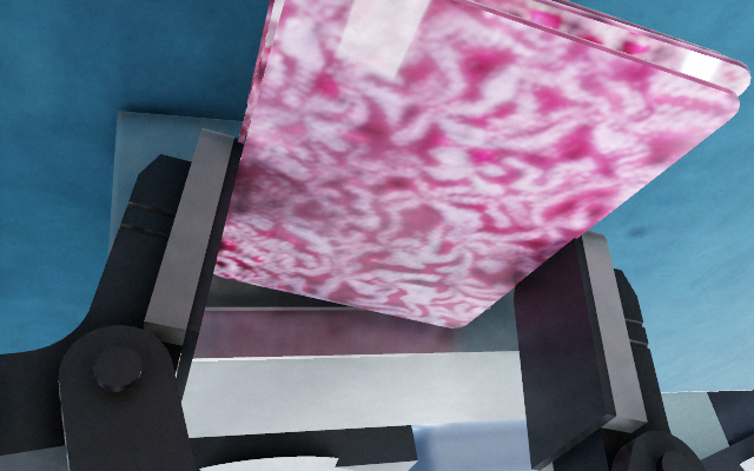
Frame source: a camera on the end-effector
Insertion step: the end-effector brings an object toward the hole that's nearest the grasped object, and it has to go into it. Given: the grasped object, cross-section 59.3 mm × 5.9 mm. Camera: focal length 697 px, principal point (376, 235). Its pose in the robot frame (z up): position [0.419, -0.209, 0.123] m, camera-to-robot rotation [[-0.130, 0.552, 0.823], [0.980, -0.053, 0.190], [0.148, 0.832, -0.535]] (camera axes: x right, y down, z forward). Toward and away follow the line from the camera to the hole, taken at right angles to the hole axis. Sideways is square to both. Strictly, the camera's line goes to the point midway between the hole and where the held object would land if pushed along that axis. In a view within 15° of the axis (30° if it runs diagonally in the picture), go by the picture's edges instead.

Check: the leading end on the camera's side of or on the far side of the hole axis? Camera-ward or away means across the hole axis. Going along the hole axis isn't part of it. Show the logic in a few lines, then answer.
Leading end at (341, 291), hole at (341, 289)
Gap along the axis ≈ 1.7 mm
Pushed straight in, it lands at (339, 295)
Its miss has a component of 6.4 px towards the camera
Scale that way ≈ 3.79 px/mm
Offset = 6.4 / 3.79 = 1.7 mm
Answer: camera's side
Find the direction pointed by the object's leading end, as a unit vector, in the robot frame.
[0.98, -0.16, -0.13]
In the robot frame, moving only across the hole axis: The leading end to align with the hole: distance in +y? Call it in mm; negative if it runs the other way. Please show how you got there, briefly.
Move right ≈ -0.2 mm, along [0.14, 0.86, 0.49]
Move away from the camera ≈ 1.7 mm, along [0.08, 0.49, -0.87]
y: -0.2 × 0.86 + 1.7 × 0.49 = 0.7 mm
Answer: 0.7
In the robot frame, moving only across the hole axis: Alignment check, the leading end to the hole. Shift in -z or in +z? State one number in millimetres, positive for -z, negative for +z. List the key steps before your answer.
Move right ≈ -0.2 mm, along [0.14, 0.86, 0.49]
Move away from the camera ≈ 1.7 mm, along [0.08, 0.49, -0.87]
z: -0.2 × 0.49 + 1.7 × -0.87 = -1.6 mm
Answer: 1.6
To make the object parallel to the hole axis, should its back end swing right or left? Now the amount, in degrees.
4 deg left
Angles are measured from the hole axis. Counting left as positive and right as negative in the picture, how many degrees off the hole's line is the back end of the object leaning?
-4°
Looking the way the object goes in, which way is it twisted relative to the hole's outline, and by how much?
Clockwise, 13°
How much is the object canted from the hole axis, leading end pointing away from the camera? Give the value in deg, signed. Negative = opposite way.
7
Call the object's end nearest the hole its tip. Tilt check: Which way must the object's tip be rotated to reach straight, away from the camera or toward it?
The tip must be rotated 7° toward the camera.
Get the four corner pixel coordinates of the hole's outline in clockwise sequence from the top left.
(197, 270), (462, 274), (470, 306), (198, 307)
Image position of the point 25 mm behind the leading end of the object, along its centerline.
(375, 243)
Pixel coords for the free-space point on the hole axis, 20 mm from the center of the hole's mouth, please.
(365, 240)
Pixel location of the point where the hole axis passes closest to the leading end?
(343, 285)
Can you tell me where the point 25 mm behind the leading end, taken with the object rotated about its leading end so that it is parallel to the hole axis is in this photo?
(372, 228)
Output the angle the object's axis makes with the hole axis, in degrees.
8
